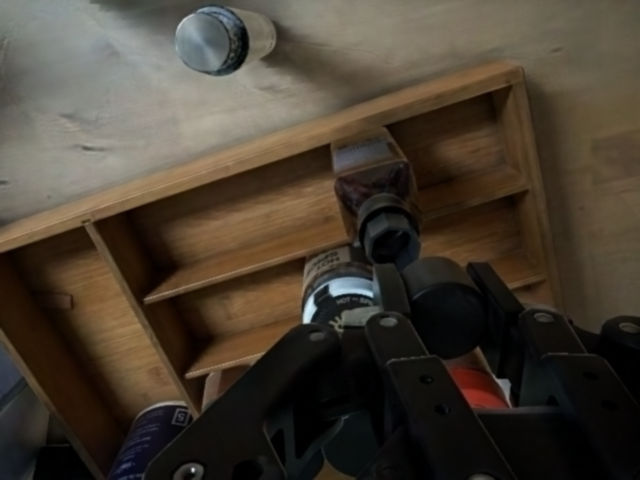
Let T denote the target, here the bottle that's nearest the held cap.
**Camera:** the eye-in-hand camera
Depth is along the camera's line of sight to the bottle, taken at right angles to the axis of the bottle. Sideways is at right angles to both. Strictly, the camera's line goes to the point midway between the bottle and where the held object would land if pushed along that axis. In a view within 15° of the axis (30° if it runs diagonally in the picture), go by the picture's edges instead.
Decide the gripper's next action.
Move the held cap 7.5 mm to the left and 3.2 mm nearer to the camera. Then push it straight on.
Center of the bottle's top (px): [394, 251]
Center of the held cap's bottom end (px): [431, 291]
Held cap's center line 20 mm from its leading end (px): [445, 322]
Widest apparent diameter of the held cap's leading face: 78 px
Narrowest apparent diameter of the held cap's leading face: 67 px
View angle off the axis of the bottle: 25.4°
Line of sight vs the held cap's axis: 30.5°
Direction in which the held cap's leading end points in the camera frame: [-0.01, -0.38, 0.93]
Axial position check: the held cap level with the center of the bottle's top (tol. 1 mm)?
No
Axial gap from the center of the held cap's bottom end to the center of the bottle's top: 32.8 mm
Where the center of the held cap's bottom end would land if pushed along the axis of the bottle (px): [414, 251]
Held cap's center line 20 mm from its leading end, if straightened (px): [445, 323]
